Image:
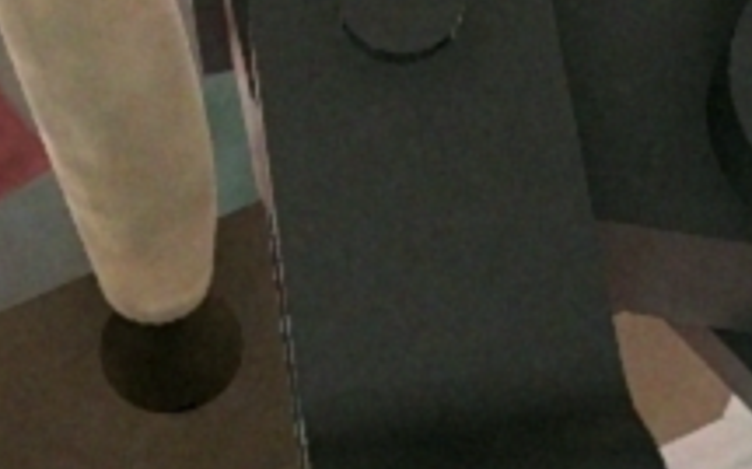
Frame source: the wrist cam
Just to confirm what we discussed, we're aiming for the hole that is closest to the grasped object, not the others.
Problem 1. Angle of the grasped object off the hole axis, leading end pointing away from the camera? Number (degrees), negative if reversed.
4
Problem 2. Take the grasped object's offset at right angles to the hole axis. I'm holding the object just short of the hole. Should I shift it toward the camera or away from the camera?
I should shift it toward the camera.
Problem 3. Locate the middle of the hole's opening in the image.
(171, 346)
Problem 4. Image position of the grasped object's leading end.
(156, 271)
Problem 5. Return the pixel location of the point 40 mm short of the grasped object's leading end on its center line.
(118, 97)
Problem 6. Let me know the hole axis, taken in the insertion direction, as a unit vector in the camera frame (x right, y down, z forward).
[0.07, 0.54, 0.84]
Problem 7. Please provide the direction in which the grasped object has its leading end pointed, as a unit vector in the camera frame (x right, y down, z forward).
[0.06, 0.47, 0.88]
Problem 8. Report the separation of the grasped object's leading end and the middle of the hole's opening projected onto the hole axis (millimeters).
6.6 mm
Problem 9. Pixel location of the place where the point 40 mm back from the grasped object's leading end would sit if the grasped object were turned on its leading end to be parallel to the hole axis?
(118, 68)
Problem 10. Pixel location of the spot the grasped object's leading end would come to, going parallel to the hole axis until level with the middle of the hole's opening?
(161, 298)
